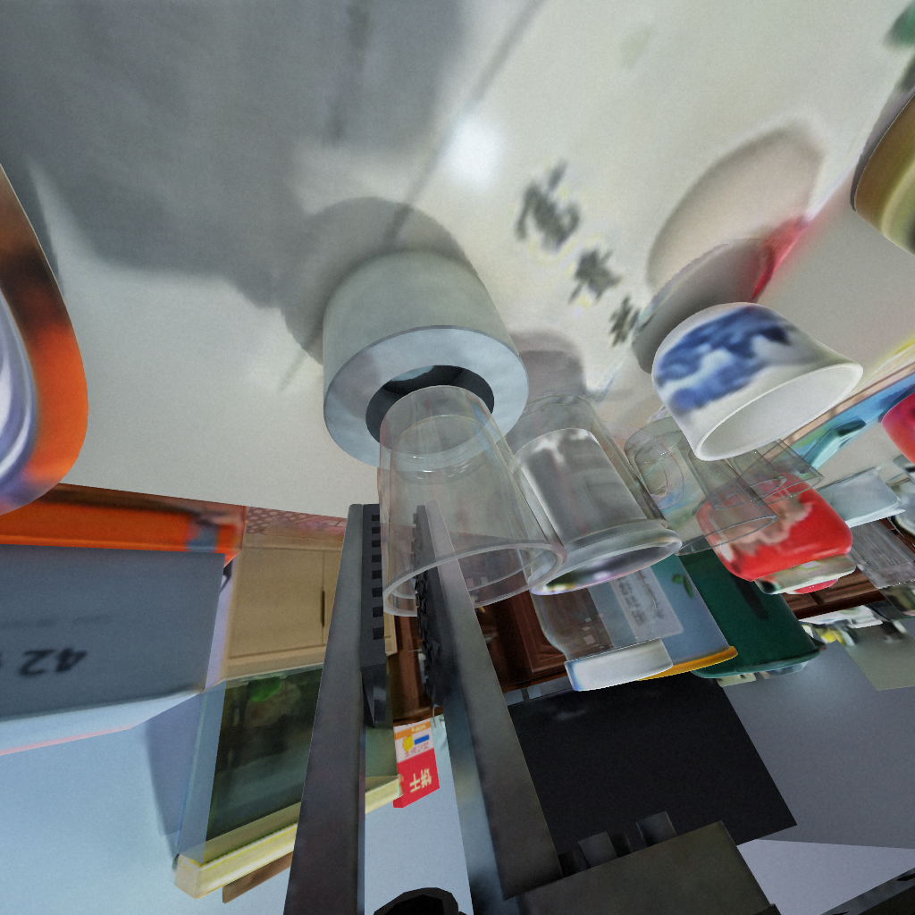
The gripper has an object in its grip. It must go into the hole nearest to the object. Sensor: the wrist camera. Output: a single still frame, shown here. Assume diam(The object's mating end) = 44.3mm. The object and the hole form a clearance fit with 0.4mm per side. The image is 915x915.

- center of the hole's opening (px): (432, 416)
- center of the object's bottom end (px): (435, 426)
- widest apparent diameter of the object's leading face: 109 px
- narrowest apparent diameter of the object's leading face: 74 px
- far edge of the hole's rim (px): (440, 451)
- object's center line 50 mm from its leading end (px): (469, 564)
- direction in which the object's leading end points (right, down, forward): [-0.22, -0.78, 0.59]
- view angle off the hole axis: 49 degrees
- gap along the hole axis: 3.1 mm
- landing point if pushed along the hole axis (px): (433, 419)
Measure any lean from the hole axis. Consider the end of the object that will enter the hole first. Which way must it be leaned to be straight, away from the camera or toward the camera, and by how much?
Toward the camera, 3°
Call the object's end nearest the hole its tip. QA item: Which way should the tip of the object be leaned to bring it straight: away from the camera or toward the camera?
The tip should be leaned 3° toward the camera.
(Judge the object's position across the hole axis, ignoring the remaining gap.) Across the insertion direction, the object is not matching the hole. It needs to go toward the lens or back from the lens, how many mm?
Toward the lens, 1.8 mm.
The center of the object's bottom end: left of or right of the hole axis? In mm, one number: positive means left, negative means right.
-0.3
